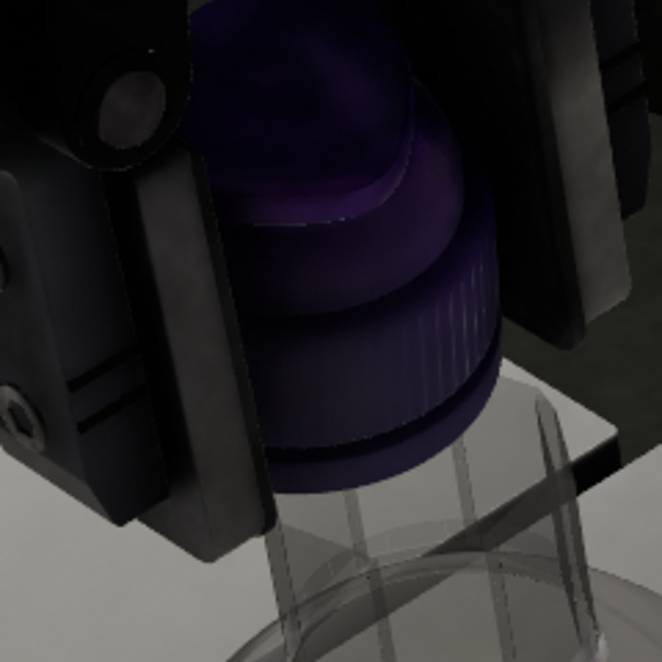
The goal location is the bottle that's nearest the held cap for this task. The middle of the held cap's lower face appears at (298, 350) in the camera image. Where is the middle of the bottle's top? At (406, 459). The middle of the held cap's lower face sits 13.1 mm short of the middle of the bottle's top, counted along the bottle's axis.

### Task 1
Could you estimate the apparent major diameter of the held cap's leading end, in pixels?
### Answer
407 px
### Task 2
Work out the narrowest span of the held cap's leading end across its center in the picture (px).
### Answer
288 px
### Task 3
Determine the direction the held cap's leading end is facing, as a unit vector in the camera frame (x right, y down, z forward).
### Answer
[0.05, 0.68, 0.73]
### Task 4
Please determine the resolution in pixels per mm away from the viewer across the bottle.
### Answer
7.7
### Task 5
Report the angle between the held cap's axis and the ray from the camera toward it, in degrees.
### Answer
45°
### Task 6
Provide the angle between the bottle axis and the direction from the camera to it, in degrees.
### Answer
52°
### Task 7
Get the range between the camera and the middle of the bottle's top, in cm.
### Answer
44.1 cm
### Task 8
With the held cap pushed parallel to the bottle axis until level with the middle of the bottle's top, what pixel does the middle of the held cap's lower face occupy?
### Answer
(321, 479)
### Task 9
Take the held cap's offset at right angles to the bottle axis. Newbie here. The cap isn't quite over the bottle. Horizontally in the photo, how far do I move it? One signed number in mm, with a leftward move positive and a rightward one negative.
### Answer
-7.0 mm
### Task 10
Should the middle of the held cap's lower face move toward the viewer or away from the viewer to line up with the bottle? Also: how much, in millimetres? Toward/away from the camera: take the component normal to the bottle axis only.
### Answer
away, 0.6 mm
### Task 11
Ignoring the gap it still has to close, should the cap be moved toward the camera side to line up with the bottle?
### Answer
No
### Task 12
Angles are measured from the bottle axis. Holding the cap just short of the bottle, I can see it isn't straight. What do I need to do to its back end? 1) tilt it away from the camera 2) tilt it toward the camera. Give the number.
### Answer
1
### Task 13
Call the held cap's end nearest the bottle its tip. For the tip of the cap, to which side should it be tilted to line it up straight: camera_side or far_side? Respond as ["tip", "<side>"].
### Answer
["tip", "camera_side"]
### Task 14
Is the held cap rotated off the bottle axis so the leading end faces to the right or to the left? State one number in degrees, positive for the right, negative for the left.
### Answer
-5
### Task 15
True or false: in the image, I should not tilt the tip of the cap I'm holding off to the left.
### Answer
True
